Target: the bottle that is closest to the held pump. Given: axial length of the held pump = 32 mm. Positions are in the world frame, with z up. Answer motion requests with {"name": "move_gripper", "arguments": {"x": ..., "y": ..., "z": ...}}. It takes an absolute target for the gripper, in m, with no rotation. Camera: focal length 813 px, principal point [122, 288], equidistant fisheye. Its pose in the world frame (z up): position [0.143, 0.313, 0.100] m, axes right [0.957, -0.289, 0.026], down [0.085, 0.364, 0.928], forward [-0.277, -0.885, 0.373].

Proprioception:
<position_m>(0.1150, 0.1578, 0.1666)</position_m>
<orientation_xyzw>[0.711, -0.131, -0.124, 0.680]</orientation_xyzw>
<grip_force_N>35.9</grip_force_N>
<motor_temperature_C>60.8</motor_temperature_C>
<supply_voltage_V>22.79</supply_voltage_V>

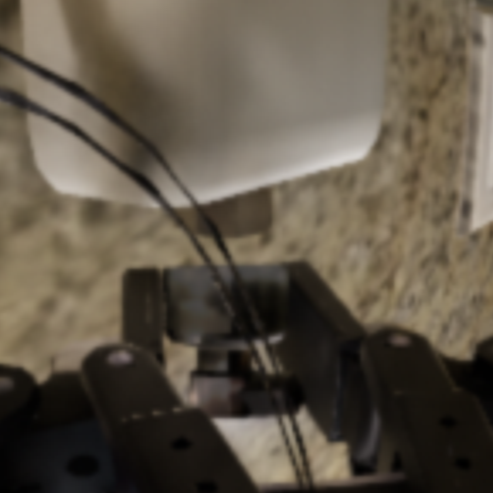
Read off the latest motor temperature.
60.8 C
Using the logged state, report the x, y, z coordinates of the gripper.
(0.1150, 0.1578, 0.1666)
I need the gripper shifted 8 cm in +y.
{"name": "move_gripper", "arguments": {"x": 0.1150, "y": 0.2378, "z": 0.1666}}
